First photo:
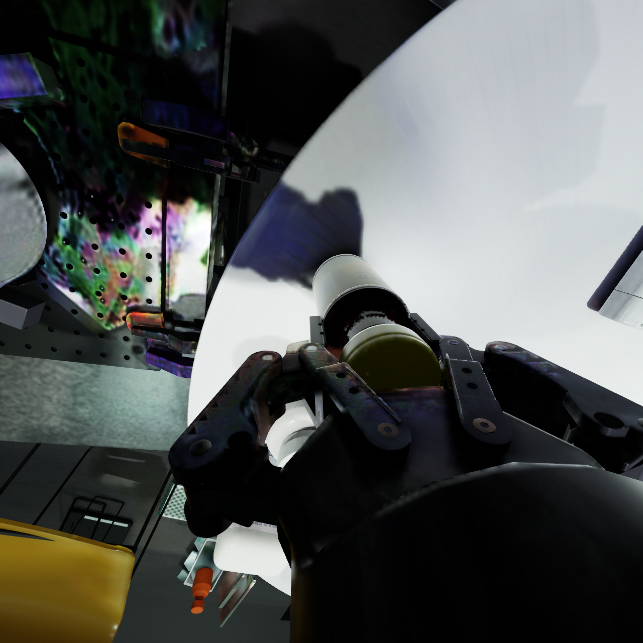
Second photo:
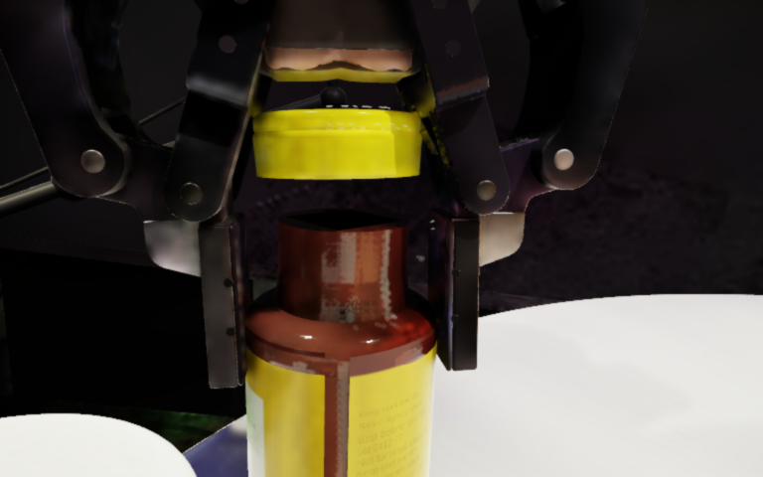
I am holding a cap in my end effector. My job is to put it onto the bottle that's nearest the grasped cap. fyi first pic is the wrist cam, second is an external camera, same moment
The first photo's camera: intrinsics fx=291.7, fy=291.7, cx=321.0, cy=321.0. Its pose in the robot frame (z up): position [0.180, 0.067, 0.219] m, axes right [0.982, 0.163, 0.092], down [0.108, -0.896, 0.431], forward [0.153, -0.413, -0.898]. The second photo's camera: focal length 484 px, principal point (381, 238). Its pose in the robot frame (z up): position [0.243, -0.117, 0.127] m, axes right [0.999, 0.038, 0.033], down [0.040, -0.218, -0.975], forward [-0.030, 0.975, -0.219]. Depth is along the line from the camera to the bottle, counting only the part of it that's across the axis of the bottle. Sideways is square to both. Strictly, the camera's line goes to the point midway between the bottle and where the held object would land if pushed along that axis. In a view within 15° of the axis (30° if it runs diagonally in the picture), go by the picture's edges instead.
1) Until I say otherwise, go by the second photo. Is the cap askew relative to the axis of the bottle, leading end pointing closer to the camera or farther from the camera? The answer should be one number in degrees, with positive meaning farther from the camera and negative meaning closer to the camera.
-2

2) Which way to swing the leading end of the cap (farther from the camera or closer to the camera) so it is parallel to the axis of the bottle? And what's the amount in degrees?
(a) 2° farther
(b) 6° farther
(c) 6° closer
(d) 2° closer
a

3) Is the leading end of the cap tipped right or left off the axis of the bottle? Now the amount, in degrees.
2° right

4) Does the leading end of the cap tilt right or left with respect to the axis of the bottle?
Right
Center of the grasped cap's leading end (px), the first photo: (383, 365)
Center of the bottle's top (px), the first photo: (378, 354)
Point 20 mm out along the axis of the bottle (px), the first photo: (392, 380)
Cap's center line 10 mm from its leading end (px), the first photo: (389, 378)
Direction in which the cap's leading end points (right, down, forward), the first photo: [-0.06, -0.39, 0.92]
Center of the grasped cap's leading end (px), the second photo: (339, 174)
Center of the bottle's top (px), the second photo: (344, 218)
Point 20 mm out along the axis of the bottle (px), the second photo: (345, 136)
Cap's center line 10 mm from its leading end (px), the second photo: (338, 132)
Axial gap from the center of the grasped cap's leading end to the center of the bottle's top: 11 mm
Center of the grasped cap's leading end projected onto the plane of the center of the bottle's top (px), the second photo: (338, 217)
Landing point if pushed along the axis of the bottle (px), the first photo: (376, 352)

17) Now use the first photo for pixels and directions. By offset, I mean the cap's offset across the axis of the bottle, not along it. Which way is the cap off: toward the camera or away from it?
Toward the camera, 2 mm.

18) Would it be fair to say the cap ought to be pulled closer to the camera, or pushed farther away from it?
pushed

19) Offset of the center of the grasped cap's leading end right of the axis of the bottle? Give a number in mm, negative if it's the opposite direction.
-1
